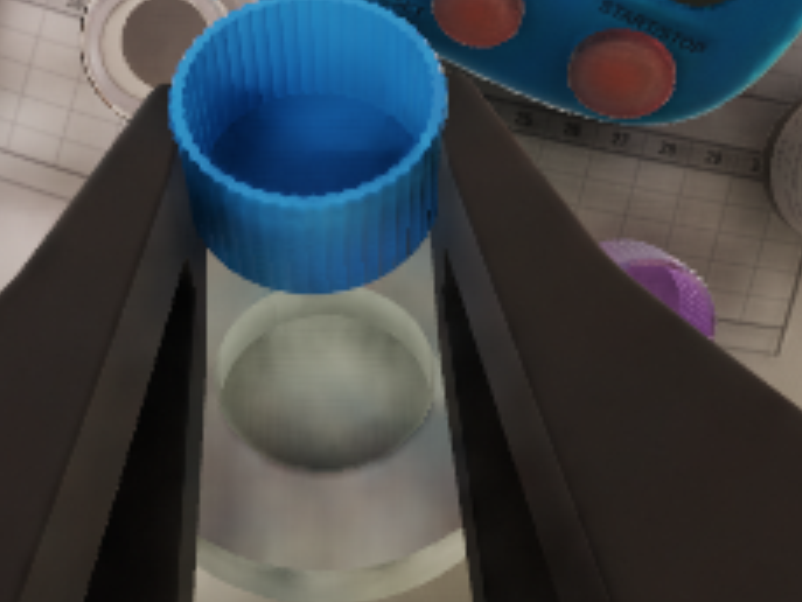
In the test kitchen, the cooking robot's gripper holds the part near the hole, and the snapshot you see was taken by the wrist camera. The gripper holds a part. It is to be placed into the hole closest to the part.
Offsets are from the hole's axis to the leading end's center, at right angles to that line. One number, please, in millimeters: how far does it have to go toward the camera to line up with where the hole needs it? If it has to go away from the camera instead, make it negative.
-2 mm
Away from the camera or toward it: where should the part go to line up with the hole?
Away from it
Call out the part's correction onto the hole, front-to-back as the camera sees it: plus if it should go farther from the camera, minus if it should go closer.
+2 mm
